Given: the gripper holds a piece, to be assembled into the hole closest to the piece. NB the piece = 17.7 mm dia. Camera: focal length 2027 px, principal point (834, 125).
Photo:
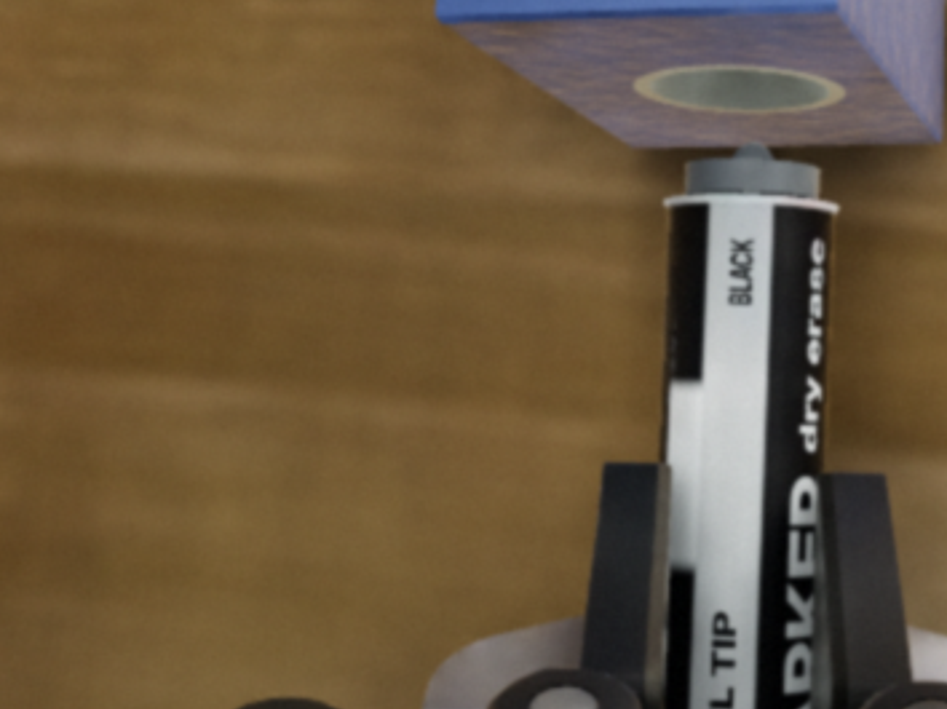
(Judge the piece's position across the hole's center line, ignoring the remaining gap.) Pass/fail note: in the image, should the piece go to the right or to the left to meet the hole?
To the left
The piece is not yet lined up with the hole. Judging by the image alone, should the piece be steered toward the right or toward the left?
Toward the left
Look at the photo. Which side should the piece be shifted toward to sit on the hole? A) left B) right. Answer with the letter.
A
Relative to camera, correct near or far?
Far
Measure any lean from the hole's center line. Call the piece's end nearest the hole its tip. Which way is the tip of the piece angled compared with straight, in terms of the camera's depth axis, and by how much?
Toward the camera, 4°
